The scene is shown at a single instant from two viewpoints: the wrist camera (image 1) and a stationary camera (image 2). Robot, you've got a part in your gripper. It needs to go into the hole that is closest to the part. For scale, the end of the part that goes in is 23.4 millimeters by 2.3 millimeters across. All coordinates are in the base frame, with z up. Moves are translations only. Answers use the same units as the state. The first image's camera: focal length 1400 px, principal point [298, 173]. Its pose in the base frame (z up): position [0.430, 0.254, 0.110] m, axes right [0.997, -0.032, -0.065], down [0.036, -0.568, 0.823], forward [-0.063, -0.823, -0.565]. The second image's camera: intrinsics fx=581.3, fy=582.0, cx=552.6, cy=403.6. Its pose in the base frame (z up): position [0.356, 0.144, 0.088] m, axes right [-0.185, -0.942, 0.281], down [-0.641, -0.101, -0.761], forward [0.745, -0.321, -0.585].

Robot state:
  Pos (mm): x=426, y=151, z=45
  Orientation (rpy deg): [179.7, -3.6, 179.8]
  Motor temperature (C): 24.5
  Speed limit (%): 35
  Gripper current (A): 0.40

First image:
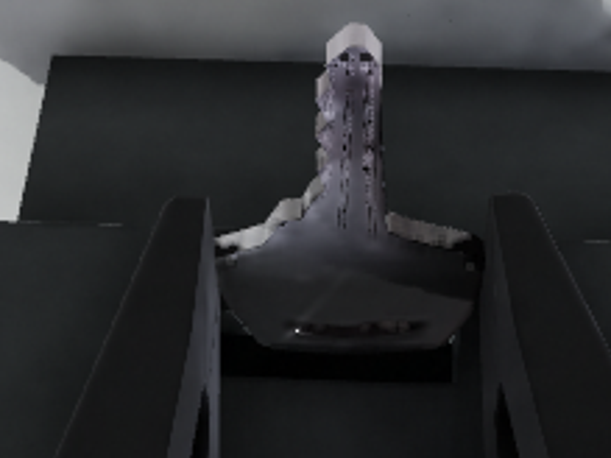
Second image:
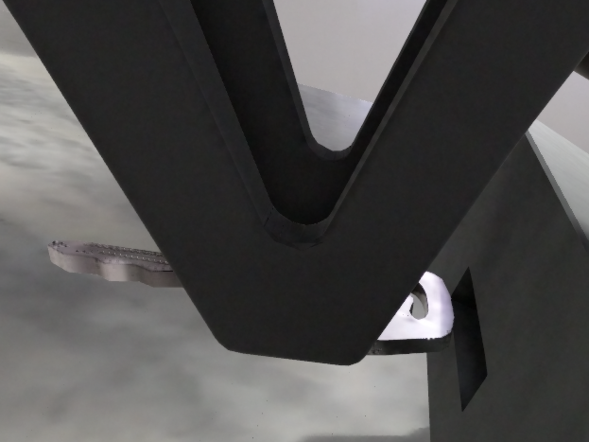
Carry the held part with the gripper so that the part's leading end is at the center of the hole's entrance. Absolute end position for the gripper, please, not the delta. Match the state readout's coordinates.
x=423, y=149, z=45
